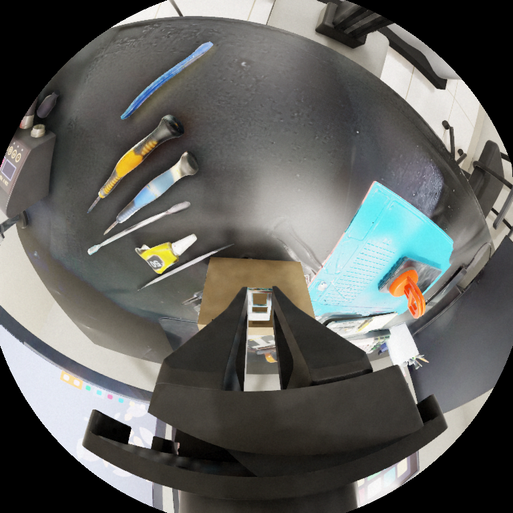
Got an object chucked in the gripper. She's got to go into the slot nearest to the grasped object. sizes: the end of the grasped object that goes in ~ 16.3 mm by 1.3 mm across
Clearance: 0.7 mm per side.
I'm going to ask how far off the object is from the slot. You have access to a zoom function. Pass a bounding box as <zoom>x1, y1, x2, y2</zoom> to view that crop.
<zoom>200, 260, 300, 360</zoom>
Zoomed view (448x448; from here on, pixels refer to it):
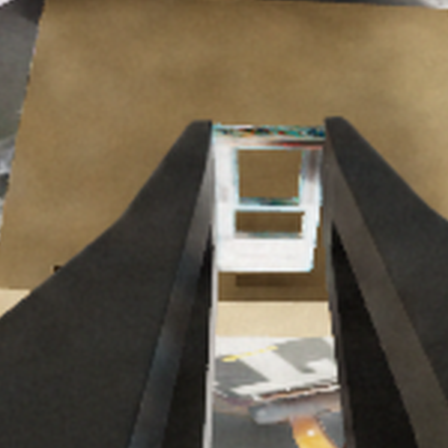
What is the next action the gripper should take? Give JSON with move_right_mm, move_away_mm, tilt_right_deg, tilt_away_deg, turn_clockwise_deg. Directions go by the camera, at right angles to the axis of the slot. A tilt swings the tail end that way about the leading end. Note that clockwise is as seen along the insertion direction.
{"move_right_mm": 3.8, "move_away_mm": 5.0, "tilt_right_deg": 4, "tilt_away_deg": 0, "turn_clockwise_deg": -2}
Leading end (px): (263, 269)
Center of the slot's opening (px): (282, 281)
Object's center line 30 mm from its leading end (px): (271, 164)
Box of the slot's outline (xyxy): [235, 274, 329, 288]
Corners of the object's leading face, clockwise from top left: (217, 264), (309, 266), (309, 272), (217, 271)
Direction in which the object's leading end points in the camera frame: [-0.03, 0.76, 0.65]
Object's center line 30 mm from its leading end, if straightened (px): (287, 168)
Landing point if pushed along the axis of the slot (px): (256, 299)
